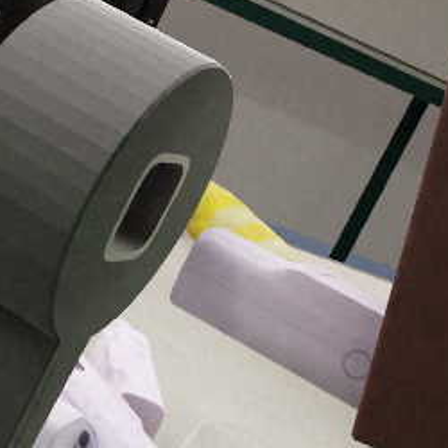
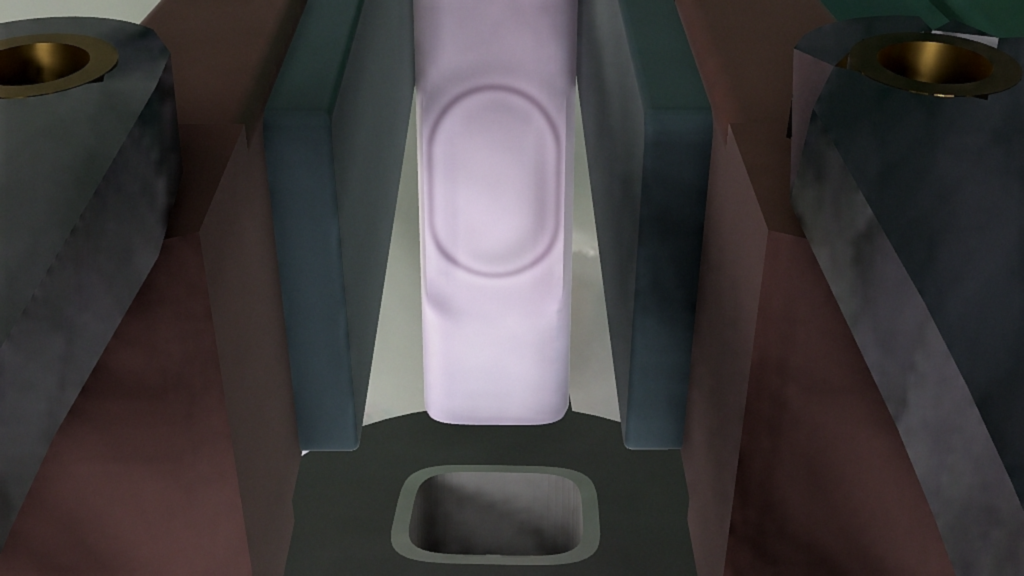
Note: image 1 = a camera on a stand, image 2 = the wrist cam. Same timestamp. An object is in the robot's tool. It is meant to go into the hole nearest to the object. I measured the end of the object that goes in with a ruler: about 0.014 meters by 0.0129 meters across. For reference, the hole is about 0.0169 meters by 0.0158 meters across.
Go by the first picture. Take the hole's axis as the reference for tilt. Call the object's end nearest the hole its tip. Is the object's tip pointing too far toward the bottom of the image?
Yes
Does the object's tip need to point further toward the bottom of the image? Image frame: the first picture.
No
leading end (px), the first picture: (194, 262)
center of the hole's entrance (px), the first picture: (148, 207)
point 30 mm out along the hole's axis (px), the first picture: (317, 307)
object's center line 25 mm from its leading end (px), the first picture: (341, 344)
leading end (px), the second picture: (497, 399)
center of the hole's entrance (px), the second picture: (497, 511)
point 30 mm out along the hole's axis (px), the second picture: (496, 223)
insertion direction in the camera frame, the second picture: [0.00, 0.94, 0.35]
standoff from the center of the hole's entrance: 11 mm
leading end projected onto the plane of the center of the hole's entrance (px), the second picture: (497, 492)
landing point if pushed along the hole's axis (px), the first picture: (137, 228)
